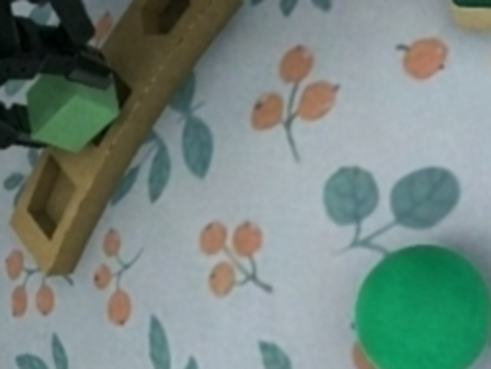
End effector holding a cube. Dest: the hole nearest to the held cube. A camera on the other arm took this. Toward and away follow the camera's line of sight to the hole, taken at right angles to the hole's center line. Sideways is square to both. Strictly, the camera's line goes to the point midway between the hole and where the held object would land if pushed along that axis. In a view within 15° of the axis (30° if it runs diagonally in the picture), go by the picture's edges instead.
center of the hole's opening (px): (100, 103)
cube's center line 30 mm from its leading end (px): (59, 94)
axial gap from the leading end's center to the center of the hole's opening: 5 mm
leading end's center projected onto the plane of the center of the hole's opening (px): (98, 110)
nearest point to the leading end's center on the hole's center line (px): (94, 102)
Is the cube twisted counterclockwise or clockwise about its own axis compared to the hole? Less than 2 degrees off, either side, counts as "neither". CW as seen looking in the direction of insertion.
clockwise
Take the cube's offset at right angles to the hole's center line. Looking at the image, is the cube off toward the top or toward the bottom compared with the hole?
It's off toward the bottom of the image.
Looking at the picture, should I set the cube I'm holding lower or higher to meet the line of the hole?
higher
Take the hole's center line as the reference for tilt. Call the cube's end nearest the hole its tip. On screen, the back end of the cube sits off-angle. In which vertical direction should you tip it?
Down
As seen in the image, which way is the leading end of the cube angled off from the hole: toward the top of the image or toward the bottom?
bottom
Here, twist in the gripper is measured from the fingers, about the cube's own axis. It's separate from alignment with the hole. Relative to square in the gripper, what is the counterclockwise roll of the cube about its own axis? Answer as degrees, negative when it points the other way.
-8
